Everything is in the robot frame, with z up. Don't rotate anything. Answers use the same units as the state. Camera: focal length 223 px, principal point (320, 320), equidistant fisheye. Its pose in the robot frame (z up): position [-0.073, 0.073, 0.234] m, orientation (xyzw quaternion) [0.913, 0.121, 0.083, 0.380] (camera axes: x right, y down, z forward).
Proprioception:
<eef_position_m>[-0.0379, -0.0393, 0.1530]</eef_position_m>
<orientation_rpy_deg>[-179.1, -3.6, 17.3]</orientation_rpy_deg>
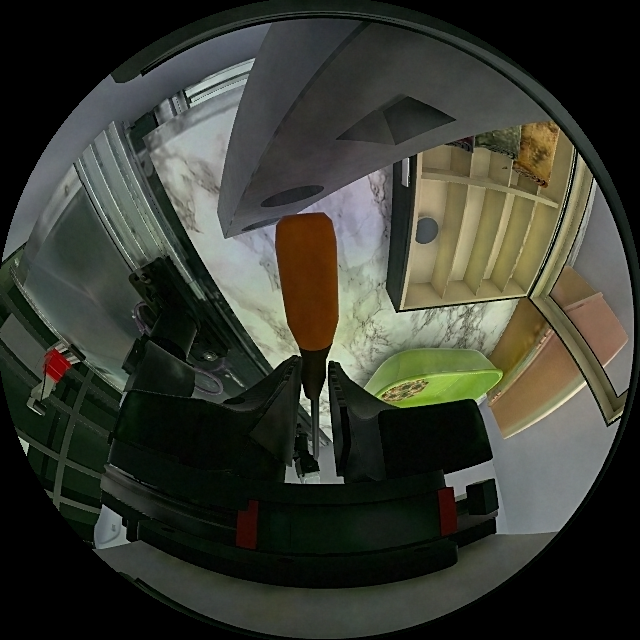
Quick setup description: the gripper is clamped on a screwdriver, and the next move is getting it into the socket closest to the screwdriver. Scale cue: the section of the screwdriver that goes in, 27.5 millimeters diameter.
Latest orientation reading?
[-179.1, -3.6, 17.3]
